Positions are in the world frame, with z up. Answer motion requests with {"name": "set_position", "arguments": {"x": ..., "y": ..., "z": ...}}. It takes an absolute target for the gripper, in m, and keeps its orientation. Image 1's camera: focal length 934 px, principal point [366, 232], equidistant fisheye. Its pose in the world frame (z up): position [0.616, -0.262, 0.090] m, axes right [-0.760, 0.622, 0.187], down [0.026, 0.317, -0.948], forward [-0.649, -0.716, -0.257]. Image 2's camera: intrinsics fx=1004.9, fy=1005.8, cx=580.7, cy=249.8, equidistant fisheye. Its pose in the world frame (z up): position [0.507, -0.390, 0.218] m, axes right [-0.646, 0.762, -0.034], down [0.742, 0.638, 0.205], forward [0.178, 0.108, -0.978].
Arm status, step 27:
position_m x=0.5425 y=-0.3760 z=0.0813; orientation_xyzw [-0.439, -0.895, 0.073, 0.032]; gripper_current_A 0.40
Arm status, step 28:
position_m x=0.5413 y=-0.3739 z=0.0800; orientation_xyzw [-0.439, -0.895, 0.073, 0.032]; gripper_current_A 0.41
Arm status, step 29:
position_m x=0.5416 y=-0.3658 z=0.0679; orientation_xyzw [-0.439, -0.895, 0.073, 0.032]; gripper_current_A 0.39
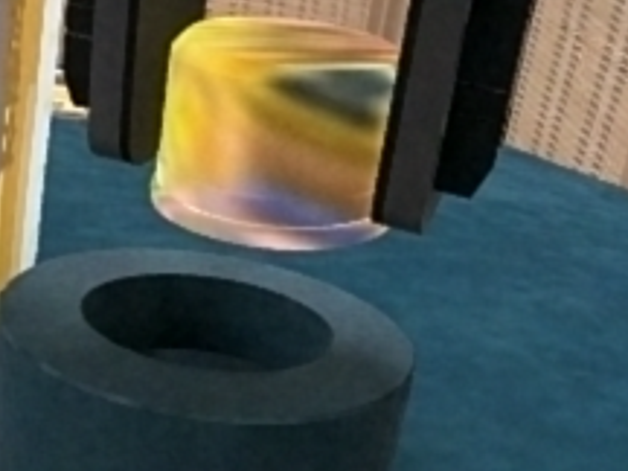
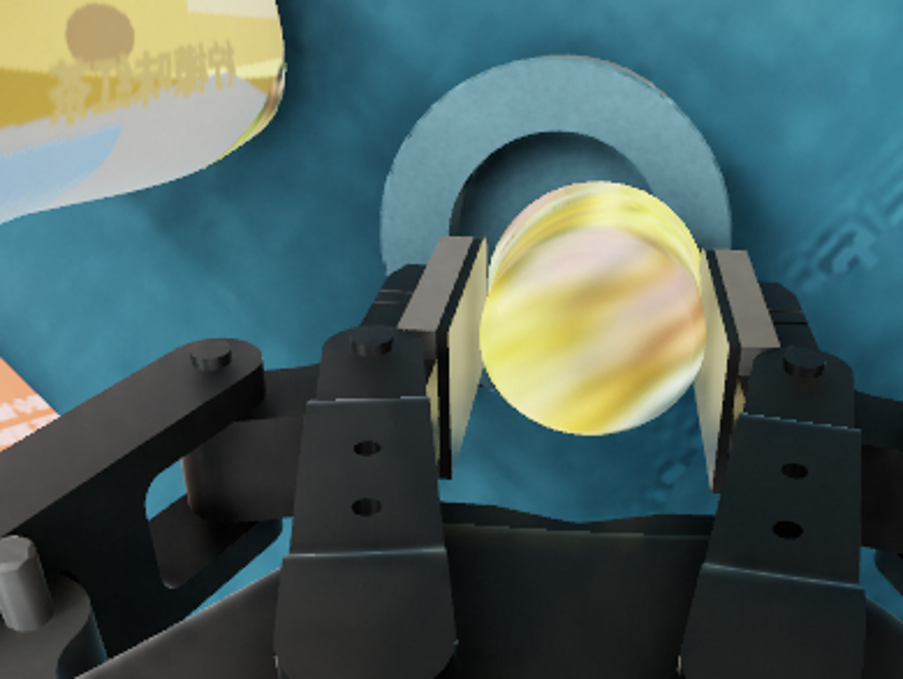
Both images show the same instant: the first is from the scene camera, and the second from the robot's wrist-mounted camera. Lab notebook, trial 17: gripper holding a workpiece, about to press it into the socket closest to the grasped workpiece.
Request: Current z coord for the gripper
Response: 0.0679 m
